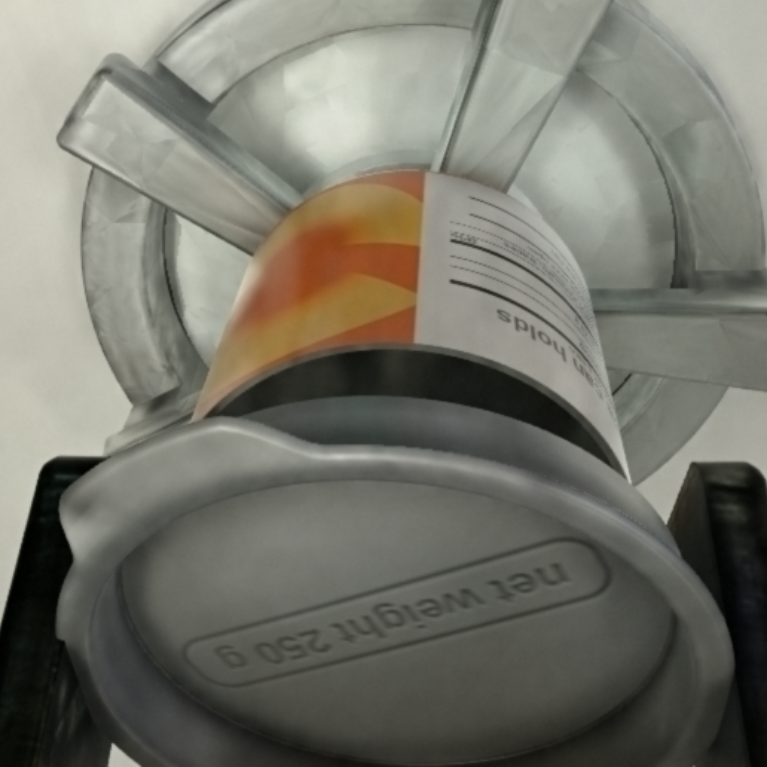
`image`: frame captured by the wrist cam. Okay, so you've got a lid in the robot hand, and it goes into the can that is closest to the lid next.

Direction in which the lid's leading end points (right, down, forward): [0.10, -0.60, 0.79]

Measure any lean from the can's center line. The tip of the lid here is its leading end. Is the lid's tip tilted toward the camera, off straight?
Yes.
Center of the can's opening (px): [397, 540]
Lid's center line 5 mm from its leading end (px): [387, 648]
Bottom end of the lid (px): [390, 607]
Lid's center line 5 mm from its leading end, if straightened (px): [387, 644]
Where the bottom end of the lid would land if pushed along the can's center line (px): [402, 439]

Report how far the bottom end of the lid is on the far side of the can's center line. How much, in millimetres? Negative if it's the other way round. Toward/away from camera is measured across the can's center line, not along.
-17.3

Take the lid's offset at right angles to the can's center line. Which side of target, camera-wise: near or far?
Near.
